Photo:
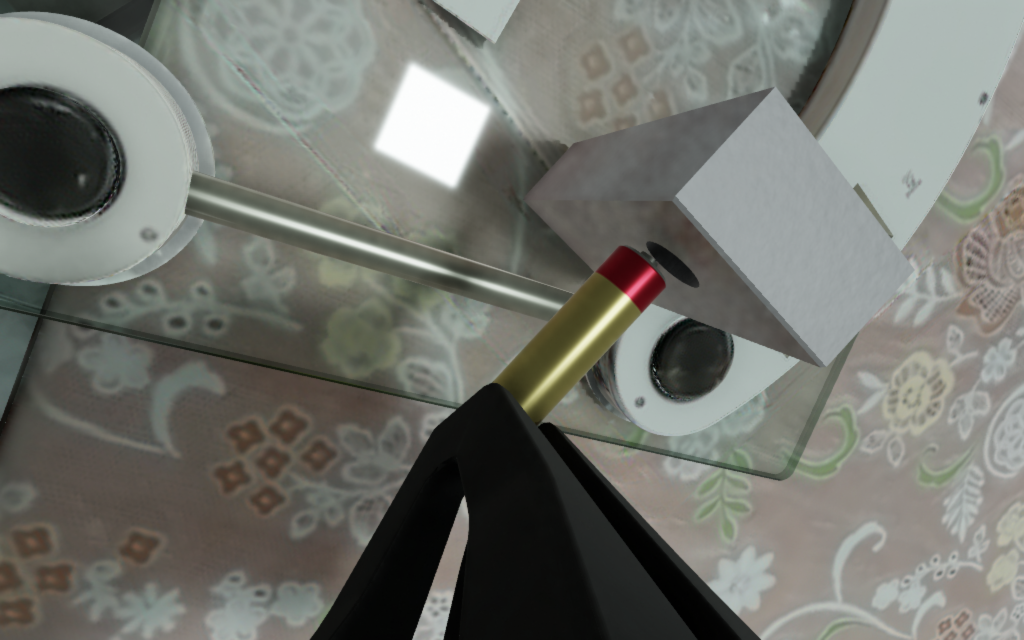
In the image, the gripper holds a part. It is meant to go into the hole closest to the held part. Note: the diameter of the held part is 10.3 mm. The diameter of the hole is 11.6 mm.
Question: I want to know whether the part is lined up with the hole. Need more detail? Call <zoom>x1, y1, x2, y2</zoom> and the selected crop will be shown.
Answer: <zoom>500, 130, 790, 420</zoom>
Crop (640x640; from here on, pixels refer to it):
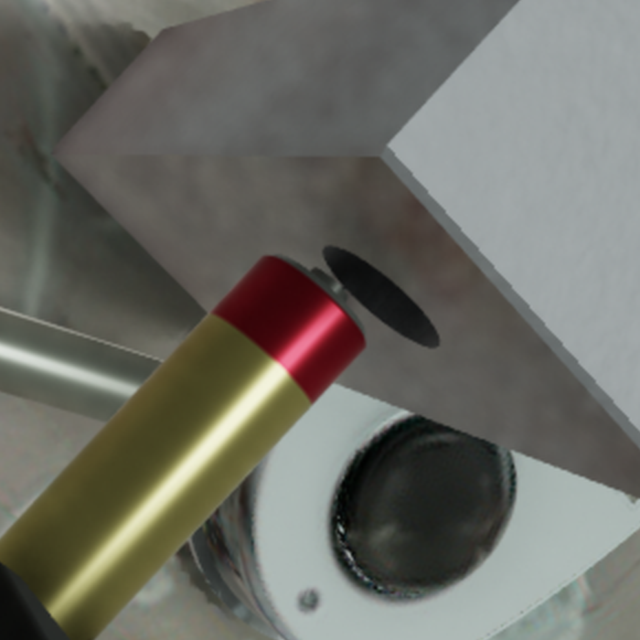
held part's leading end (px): (330, 283)
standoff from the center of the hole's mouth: 3 mm
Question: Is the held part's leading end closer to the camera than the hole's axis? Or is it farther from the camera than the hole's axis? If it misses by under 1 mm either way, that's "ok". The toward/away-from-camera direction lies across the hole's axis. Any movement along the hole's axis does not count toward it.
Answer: closer
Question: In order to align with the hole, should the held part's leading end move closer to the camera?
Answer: no
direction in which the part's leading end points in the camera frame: [0.68, -0.73, -0.01]
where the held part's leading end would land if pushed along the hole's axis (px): (355, 255)
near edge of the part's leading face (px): (339, 271)
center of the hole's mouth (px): (380, 297)
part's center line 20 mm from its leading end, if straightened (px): (148, 481)
